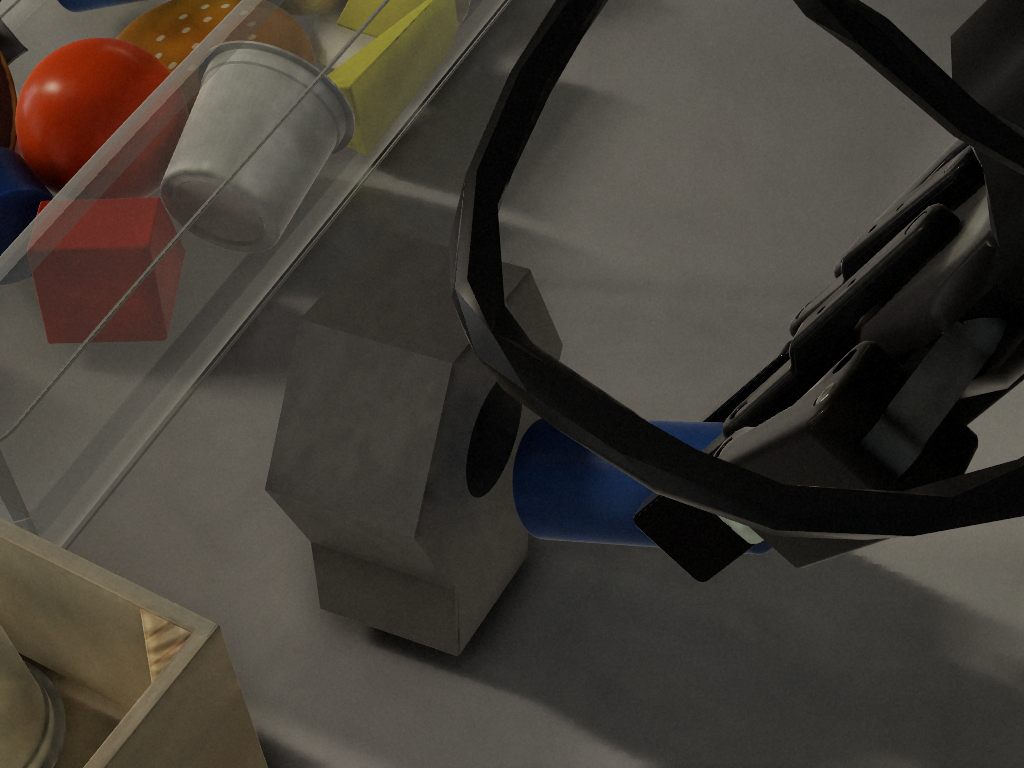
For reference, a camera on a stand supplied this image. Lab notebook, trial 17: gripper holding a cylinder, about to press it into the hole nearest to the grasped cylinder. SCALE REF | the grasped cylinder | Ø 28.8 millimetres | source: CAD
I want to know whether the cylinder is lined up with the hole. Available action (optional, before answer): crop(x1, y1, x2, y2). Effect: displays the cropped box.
crop(410, 290, 710, 590)
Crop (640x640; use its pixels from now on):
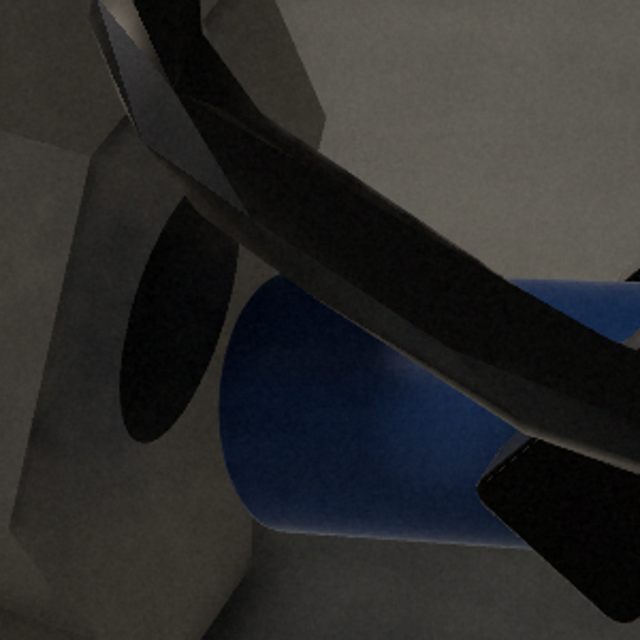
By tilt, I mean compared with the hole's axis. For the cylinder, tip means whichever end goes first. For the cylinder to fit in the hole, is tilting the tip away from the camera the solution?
No
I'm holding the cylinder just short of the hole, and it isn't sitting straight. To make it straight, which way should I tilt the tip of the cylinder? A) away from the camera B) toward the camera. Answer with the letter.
B
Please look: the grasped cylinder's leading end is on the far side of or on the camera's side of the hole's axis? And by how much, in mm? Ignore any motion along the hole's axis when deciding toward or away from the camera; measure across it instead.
2.8 mm to the far side
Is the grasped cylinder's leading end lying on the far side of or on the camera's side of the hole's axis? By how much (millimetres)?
2.8 mm to the far side
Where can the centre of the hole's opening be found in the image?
[180, 309]
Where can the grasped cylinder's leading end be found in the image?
[282, 400]
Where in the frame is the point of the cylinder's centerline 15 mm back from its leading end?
[401, 406]
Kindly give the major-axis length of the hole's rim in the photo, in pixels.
278
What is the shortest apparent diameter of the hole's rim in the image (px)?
93
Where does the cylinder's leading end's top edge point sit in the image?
[296, 271]
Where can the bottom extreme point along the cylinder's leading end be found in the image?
[267, 530]
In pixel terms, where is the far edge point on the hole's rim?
[223, 323]
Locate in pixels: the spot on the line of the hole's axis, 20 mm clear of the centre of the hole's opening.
[346, 359]
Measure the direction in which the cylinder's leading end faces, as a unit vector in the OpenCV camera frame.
[-0.85, -0.02, 0.52]
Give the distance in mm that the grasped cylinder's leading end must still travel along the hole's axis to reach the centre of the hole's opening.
13.4 mm
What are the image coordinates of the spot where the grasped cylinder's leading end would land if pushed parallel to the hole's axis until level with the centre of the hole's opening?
[172, 366]
